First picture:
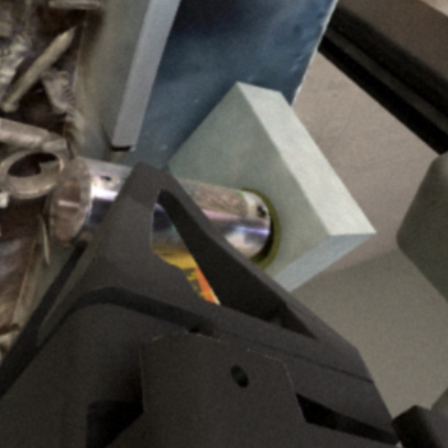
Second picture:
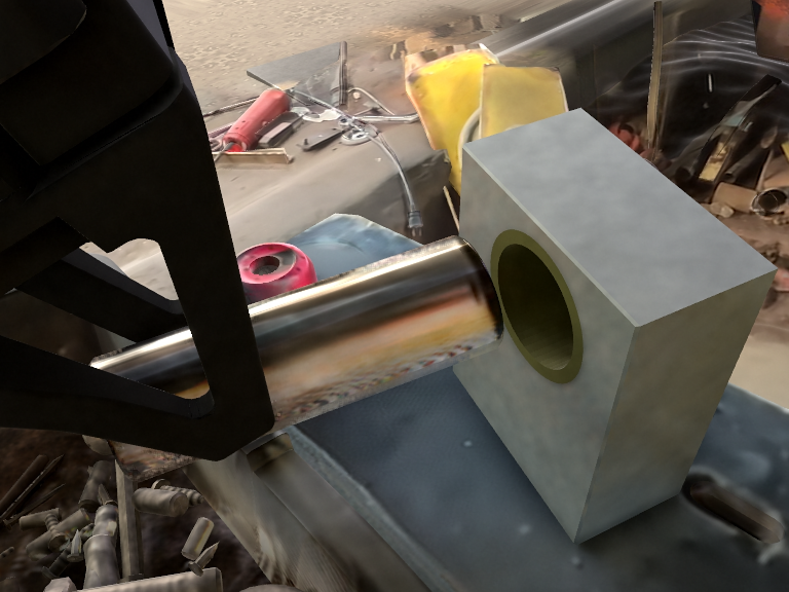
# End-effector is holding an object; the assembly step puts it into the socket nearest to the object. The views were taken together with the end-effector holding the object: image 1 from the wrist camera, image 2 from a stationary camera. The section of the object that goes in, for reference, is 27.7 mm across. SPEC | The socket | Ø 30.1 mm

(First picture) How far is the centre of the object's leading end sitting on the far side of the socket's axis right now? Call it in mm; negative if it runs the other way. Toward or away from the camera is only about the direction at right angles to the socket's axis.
-8.3
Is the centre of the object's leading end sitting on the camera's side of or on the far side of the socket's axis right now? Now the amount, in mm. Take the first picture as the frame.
8.3 mm to the camera's side
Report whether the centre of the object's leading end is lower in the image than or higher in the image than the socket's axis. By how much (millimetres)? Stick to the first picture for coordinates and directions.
2.0 mm higher
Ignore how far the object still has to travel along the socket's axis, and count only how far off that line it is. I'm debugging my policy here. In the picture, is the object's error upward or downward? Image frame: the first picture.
Upward
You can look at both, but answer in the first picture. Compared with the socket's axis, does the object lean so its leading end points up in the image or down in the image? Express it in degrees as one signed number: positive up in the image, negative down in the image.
-6
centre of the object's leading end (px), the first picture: (245, 225)
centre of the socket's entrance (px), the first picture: (246, 229)
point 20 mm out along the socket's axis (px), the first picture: (214, 231)
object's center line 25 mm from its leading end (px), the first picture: (201, 219)
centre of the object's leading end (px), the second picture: (476, 291)
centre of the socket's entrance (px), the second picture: (533, 307)
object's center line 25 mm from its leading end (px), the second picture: (373, 329)
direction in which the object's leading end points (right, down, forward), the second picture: [0.92, -0.34, 0.20]
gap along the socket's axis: 9.9 mm
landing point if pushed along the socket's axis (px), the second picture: (514, 277)
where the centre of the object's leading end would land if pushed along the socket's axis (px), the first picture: (261, 224)
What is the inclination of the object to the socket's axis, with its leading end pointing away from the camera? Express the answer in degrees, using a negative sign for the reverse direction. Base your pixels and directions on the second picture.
-6
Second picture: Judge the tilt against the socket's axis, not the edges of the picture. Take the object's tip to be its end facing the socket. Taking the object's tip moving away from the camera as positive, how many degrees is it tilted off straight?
-6°
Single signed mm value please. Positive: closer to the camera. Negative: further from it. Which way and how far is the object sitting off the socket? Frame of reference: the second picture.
-3.3
